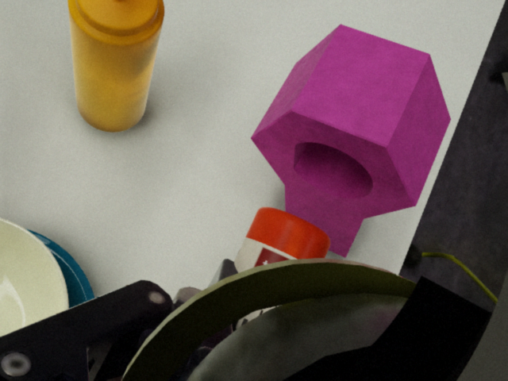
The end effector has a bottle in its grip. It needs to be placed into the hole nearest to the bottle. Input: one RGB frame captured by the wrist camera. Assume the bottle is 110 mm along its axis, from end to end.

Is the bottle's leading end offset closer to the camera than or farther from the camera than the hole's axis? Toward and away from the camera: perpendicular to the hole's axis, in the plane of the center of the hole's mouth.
farther

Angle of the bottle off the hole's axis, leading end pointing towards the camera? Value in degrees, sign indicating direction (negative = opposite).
+13
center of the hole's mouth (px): [329, 171]
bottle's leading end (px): [295, 221]
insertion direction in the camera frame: [0.45, -0.80, 0.39]
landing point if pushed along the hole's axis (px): [320, 171]
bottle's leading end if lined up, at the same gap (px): [303, 222]
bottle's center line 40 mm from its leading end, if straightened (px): [249, 310]
